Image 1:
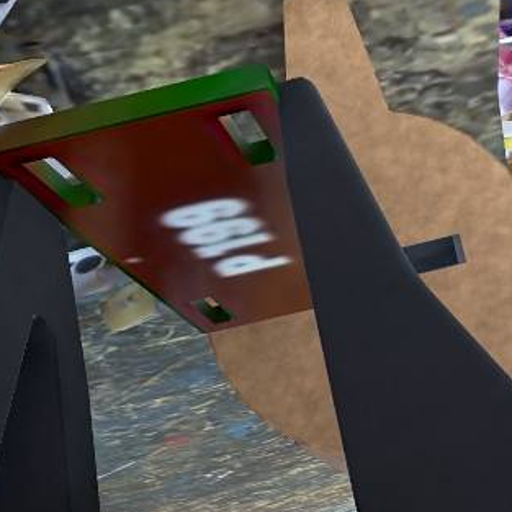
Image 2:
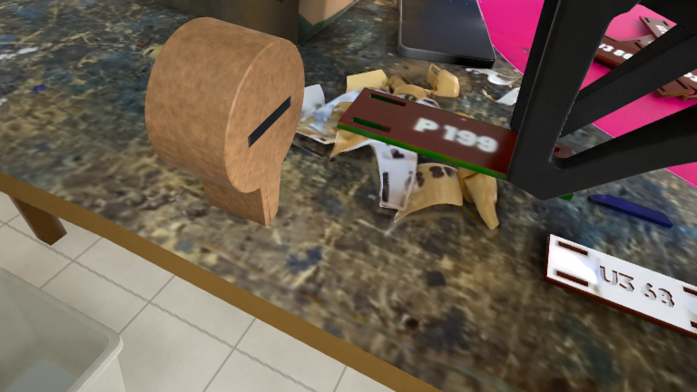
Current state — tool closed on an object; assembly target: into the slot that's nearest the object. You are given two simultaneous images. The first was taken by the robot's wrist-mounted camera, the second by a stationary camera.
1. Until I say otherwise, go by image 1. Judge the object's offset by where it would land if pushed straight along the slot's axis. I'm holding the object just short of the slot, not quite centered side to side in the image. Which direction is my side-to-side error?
Leftward.

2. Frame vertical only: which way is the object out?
Toward the bottom

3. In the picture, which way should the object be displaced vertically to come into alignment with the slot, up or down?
Up

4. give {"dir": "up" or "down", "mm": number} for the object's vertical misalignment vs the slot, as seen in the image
{"dir": "down", "mm": 12}

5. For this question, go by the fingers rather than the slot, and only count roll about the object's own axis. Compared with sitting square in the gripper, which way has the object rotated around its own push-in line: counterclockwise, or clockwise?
It has rotated clockwise, by 2 degrees.

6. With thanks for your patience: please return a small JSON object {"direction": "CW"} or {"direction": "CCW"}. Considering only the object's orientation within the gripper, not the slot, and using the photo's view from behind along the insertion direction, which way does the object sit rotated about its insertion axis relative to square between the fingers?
{"direction": "CW"}
